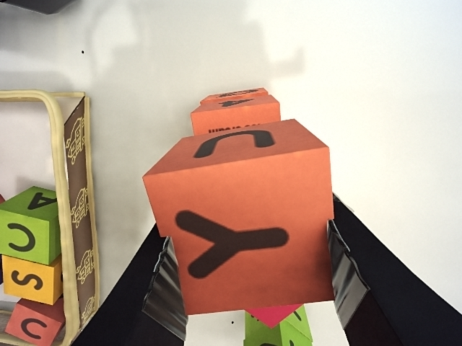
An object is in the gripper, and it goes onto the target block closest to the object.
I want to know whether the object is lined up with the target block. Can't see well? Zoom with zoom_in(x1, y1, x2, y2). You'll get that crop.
zoom_in(110, 20, 340, 250)
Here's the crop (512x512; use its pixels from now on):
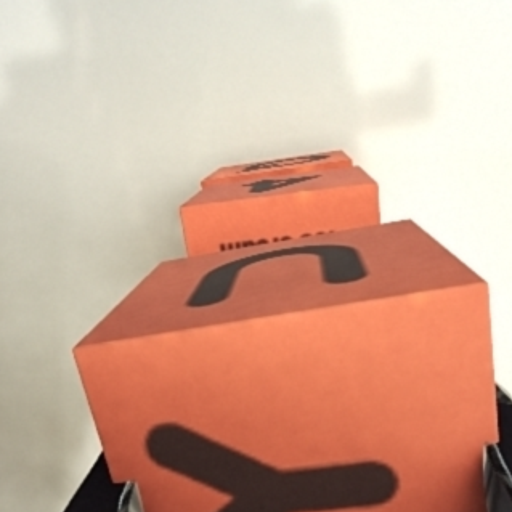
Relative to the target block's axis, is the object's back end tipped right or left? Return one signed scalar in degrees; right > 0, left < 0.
0.1
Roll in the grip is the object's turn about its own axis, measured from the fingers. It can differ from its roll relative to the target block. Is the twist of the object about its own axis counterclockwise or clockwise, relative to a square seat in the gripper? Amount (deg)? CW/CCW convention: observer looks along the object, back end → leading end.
counterclockwise, 1.5°
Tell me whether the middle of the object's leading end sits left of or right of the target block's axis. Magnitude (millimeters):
right, 3.9 mm
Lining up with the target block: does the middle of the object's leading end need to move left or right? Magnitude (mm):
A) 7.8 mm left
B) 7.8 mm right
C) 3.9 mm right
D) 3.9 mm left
D
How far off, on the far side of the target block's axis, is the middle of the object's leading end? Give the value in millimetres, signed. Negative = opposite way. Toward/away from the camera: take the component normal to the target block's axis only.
4.0
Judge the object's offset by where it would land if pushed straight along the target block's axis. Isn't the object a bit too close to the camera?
No
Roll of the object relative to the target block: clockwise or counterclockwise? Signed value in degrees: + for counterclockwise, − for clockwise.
3.2
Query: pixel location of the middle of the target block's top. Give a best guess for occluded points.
[288, 291]
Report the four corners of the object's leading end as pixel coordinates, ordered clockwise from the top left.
[160, 261], [411, 217], [435, 445], [212, 475]
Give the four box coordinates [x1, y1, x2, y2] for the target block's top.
[177, 181, 390, 386]
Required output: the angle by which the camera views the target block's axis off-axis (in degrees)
16.2°
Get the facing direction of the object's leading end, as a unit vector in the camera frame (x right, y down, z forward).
[0.05, -0.34, 0.94]
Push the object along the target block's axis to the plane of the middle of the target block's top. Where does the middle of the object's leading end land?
[303, 306]
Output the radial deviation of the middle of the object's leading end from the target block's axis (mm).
5.6 mm
